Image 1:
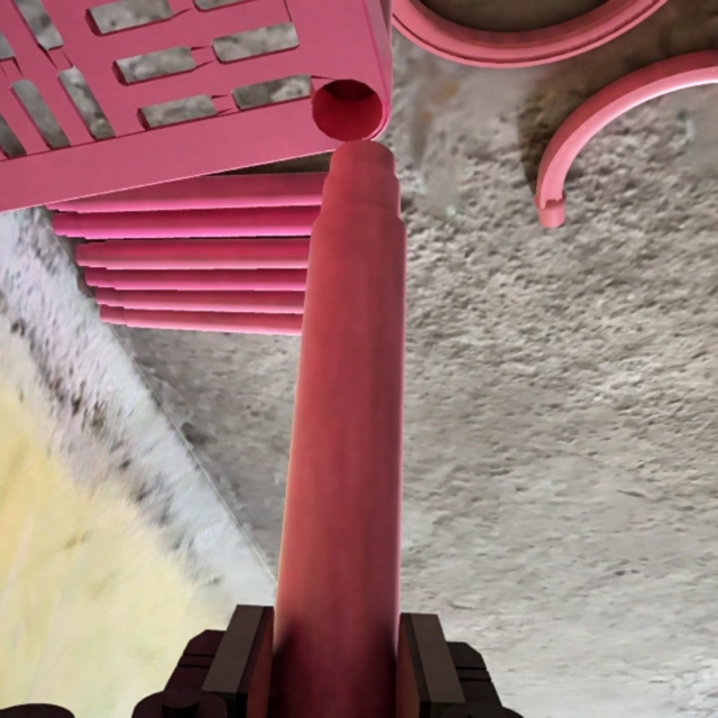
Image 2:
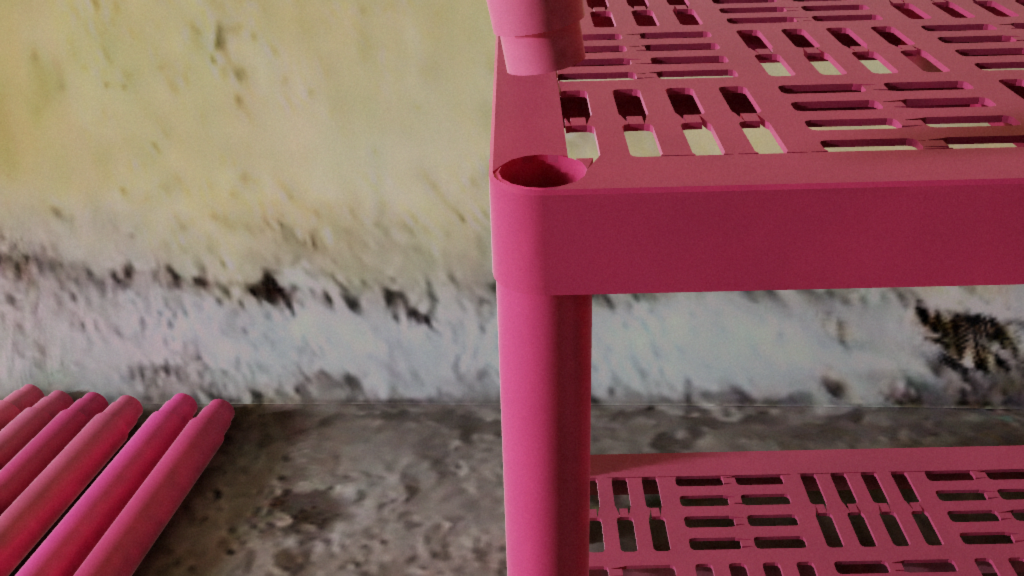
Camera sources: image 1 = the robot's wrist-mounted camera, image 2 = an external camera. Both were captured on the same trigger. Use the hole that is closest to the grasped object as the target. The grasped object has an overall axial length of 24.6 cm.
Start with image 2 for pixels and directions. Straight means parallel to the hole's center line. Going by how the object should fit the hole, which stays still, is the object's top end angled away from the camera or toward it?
The top end is angled 2 degrees away from the camera.

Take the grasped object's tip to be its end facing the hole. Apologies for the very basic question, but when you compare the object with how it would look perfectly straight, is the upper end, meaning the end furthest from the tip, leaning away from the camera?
Yes

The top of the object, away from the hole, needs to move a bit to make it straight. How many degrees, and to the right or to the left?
10° to the right

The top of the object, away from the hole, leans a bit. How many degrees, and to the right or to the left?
10° to the left

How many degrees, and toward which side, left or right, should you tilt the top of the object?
10 degrees, right

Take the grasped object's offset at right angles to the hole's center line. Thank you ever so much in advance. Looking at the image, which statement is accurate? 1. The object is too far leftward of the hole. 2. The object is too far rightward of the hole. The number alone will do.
2

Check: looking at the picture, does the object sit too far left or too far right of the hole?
Too far right

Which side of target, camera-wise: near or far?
Near.

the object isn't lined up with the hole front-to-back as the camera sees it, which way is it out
forward, toward the camera

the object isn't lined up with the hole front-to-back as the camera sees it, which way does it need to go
back, away from the camera
